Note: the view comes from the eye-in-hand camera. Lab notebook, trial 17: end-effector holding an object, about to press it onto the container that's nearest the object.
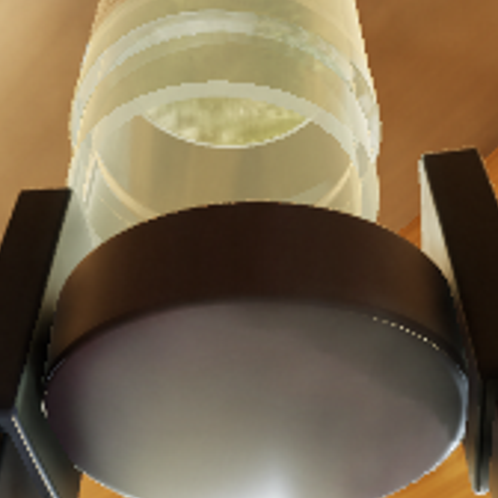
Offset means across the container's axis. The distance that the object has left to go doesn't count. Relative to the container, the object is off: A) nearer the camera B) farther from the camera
B
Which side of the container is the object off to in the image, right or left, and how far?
Right, 3.7 mm
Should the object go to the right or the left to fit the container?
It should go to the left.
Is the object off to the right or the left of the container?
It's off to the right.
